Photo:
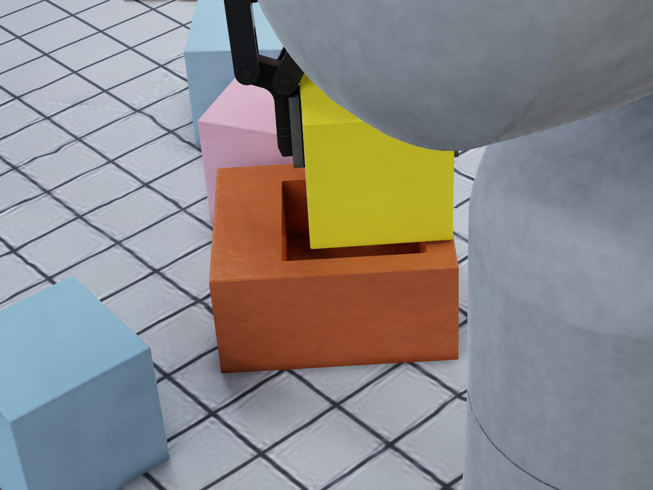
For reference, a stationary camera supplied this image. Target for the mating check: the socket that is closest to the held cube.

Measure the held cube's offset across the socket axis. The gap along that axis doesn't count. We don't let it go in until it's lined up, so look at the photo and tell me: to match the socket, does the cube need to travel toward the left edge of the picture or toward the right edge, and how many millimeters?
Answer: Toward the left edge, 13 mm

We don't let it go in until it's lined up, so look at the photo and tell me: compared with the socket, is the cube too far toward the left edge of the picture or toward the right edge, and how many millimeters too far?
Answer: Toward the right edge, 13 mm

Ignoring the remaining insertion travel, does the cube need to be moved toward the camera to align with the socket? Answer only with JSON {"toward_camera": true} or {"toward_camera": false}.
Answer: {"toward_camera": true}

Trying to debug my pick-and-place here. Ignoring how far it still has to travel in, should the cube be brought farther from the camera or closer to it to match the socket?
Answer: Closer

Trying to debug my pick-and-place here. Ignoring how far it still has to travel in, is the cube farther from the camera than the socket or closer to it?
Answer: Farther
